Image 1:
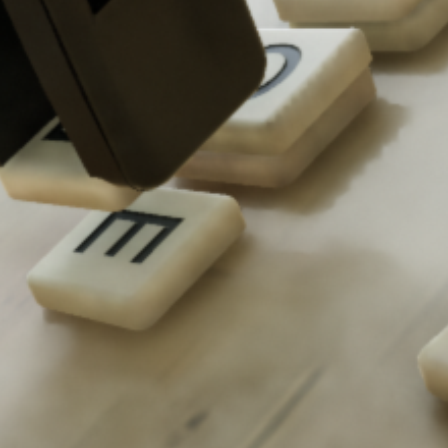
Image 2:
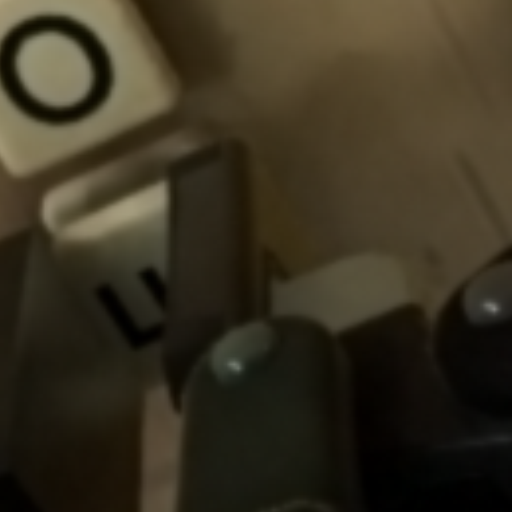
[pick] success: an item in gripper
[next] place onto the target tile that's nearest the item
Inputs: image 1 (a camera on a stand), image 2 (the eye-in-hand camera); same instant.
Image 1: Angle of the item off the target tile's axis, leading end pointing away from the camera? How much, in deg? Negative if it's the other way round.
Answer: -1

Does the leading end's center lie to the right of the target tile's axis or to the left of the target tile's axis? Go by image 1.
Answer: Right

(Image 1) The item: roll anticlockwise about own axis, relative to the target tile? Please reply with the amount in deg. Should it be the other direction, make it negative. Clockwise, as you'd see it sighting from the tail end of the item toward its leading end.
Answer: 1

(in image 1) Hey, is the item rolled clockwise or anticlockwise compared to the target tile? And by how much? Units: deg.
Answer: 1° anticlockwise
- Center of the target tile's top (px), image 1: x=124, y=236
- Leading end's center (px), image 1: x=116, y=153
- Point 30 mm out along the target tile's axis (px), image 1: x=13, y=10
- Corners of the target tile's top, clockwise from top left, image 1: x=16, y=278, x=120, y=177, x=240, y=192, x=130, y=304
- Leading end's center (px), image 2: x=168, y=273
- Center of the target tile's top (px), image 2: x=161, y=247
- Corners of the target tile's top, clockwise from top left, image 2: x=35, y=213, x=201, y=137, x=284, y=279, x=123, y=349
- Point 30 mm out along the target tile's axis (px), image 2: x=161, y=415
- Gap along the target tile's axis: 10.2 mm
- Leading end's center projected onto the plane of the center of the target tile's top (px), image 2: x=168, y=222
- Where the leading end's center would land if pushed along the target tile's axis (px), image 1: x=151, y=225
